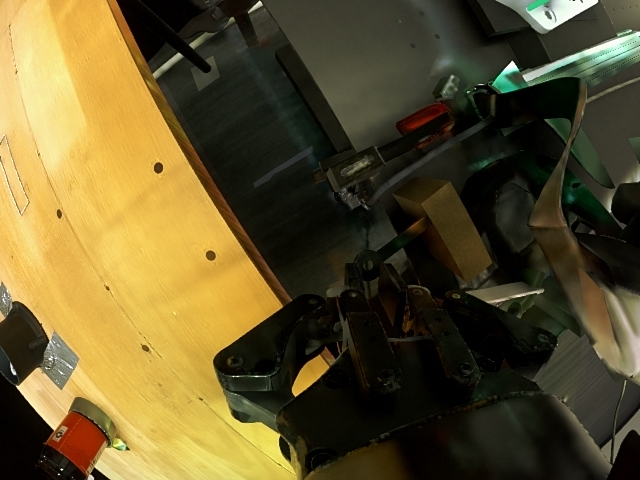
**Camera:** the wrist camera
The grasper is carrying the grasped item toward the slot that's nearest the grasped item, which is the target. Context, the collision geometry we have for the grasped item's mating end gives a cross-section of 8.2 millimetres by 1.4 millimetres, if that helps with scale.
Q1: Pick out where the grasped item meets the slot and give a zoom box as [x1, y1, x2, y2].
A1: [370, 170, 470, 270]
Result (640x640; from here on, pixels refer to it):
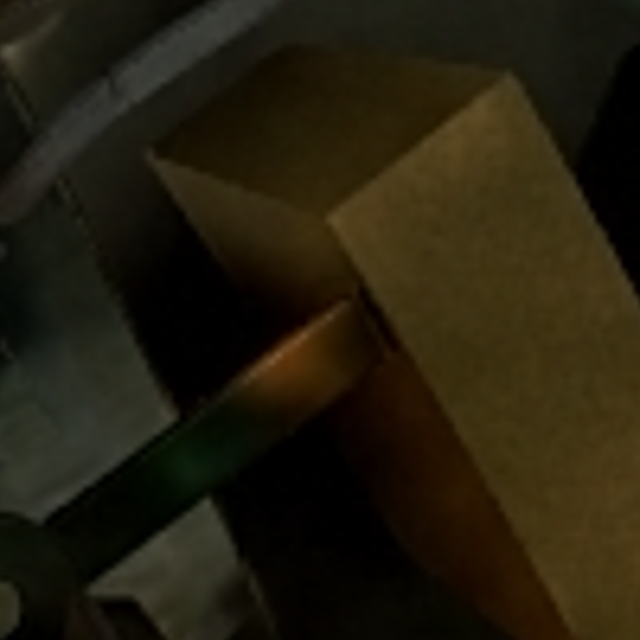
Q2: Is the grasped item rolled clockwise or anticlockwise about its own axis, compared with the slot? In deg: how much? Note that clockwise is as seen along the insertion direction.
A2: Hard to tell from this view: somewhere between 28.0° clockwise and 7.0° anticlockwise. A closer look or another angle would help.
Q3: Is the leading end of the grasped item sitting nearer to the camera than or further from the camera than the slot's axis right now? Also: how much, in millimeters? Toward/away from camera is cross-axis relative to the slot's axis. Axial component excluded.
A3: Can't tell exactly from this view: probably between 14.0 mm nearer and 2.0 mm nearer. I'd look again from closer, or from another side.
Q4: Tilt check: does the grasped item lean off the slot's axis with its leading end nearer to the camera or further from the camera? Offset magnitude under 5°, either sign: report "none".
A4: none
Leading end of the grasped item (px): (368, 325)
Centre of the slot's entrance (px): (375, 315)
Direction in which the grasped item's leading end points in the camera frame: [0.79, -0.60, -0.14]
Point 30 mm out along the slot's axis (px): (132, 501)
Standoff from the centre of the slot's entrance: 1.9 mm
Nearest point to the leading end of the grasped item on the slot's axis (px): (360, 327)
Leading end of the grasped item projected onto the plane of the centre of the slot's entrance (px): (383, 313)
